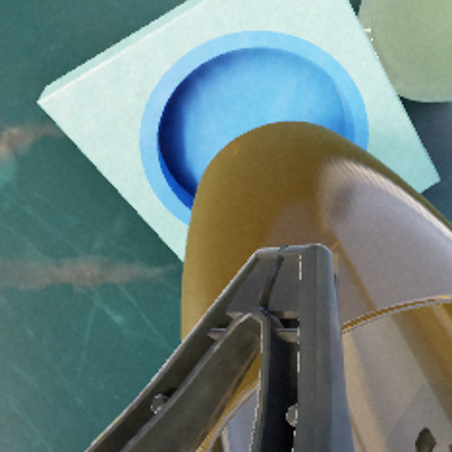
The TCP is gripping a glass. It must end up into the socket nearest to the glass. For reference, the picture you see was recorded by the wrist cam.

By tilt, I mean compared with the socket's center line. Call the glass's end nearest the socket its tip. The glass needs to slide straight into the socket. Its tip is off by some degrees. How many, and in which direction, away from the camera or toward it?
13 degrees, toward the camera.

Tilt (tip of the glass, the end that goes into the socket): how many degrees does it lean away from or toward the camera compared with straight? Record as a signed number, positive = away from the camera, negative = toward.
-13°

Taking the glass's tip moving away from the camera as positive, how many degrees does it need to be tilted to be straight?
13°

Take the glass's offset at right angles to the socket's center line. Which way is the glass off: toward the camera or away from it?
Away from the camera, 10.9 mm.

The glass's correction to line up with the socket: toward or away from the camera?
Toward
